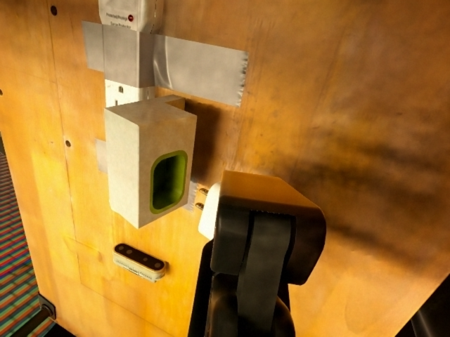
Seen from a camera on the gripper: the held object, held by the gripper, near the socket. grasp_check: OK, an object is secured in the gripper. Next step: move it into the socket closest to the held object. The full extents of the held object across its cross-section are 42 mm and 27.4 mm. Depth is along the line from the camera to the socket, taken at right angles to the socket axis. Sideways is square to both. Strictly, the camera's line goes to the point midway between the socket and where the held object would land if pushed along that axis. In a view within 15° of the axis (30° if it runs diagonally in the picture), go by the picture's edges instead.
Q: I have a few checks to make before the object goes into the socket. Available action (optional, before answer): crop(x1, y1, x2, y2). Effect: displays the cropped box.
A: crop(130, 120, 230, 220)
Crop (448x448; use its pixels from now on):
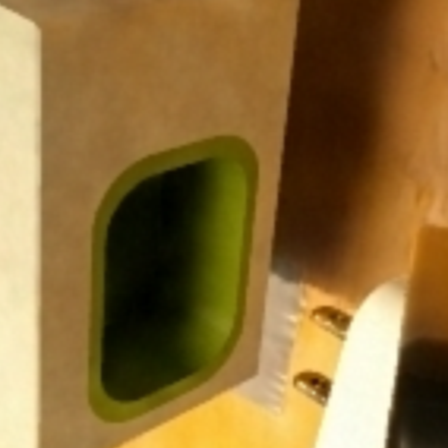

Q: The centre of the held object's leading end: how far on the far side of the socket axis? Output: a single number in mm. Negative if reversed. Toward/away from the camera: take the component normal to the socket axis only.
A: 4.1

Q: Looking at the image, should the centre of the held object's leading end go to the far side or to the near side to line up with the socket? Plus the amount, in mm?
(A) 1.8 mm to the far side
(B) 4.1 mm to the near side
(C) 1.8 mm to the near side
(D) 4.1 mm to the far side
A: B

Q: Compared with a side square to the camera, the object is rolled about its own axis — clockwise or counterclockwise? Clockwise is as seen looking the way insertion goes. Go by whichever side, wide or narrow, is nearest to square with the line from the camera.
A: counterclockwise

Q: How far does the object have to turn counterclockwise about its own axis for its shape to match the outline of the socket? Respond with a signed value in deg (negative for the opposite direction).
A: 10.8

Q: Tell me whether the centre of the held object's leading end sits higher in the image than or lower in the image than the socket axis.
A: higher

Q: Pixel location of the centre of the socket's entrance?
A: [176, 281]

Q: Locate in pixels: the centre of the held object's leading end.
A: [308, 343]

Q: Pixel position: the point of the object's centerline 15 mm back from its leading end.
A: [373, 383]

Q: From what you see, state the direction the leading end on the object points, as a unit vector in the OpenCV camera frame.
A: [-0.77, -0.39, 0.50]

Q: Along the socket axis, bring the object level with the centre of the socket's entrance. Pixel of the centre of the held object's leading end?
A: [197, 274]

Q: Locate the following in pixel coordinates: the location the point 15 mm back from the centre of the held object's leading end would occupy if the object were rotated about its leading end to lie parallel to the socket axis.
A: [374, 383]
